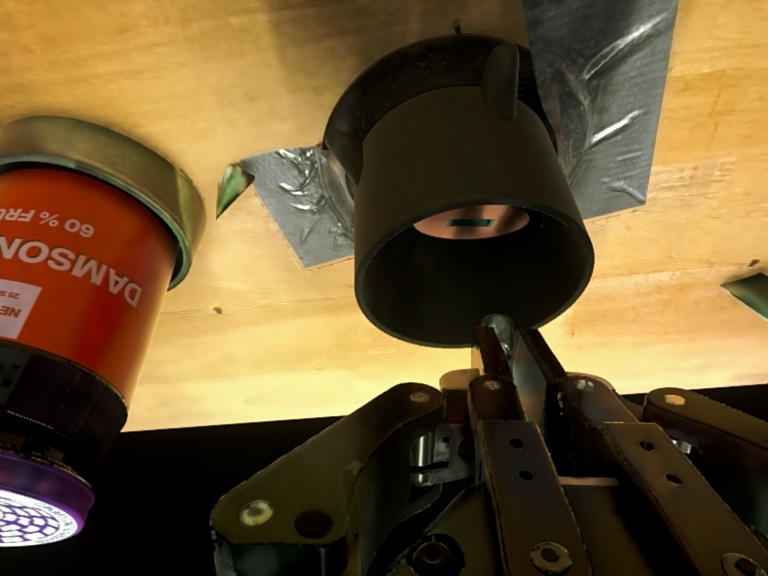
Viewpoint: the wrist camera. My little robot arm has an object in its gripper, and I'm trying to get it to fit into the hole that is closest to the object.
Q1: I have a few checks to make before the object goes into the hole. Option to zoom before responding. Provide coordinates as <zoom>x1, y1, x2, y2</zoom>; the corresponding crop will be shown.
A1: <zoom>400, 170, 590, 360</zoom>
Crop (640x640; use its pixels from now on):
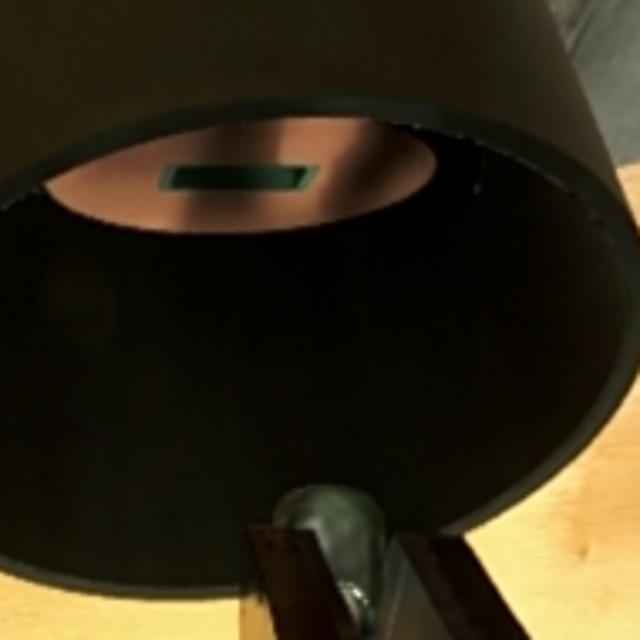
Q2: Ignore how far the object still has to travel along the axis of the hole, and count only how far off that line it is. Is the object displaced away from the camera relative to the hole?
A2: No
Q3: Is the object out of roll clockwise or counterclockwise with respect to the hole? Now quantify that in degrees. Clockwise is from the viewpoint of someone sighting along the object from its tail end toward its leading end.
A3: clockwise, 22 degrees
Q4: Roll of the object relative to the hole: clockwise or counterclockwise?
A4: clockwise
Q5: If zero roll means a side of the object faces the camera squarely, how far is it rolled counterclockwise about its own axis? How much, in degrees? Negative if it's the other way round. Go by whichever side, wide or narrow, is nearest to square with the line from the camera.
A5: -34
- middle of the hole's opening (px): (237, 178)
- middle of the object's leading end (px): (327, 488)
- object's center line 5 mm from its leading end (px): (328, 537)
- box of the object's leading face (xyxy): [275, 481, 379, 493]
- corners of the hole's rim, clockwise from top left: (176, 165), (309, 166), (295, 190), (167, 189)
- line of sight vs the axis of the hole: 72 degrees
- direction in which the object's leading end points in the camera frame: [0.02, -0.98, 0.20]
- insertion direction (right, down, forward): [0.01, -0.98, 0.19]
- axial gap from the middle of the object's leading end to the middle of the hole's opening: 34.2 mm
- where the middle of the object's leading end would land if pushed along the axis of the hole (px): (316, 164)
